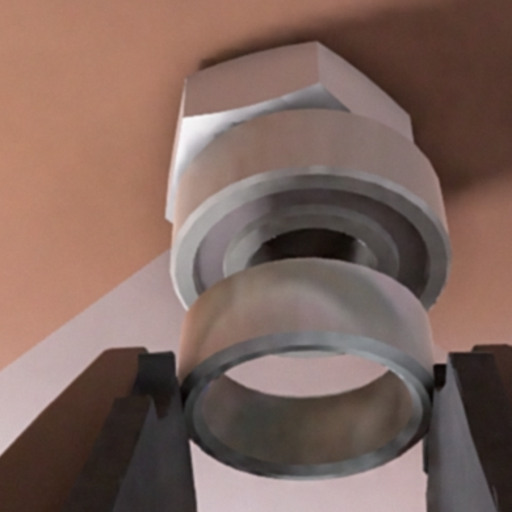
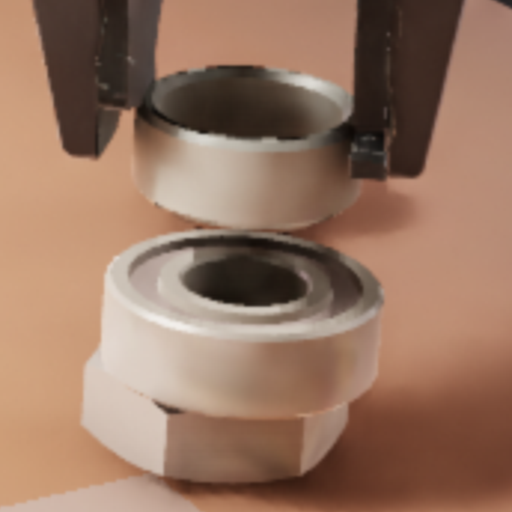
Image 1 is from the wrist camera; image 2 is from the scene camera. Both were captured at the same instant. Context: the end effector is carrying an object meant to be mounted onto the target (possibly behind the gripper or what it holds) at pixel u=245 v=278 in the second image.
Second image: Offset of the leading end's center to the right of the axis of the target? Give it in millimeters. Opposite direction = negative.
-0.4
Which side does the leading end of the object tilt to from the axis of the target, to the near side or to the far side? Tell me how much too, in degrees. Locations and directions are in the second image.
Far side, 1°
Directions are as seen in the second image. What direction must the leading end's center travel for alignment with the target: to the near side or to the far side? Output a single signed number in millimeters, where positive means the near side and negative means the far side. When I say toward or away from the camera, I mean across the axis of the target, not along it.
1.4
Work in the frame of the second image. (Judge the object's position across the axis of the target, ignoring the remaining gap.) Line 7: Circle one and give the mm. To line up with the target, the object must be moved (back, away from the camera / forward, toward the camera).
Forward, toward the camera, 1.4 mm
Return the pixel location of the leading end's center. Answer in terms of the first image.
(306, 335)
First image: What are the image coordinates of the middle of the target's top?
(311, 277)
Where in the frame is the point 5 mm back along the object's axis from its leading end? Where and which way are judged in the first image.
(307, 394)
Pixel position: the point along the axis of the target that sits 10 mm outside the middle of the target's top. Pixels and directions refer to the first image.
(314, 383)
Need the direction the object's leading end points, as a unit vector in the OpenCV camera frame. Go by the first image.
[-0.03, -0.77, 0.63]
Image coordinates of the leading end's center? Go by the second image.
(246, 188)
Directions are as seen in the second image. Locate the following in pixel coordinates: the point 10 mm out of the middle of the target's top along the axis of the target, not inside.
(252, 155)
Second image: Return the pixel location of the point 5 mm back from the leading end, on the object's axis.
(250, 127)
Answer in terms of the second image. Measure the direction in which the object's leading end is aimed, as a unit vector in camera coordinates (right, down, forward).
[-0.07, 0.91, 0.40]
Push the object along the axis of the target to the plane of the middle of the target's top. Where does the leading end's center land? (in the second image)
(241, 270)
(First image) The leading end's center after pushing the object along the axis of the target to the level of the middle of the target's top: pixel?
(304, 265)
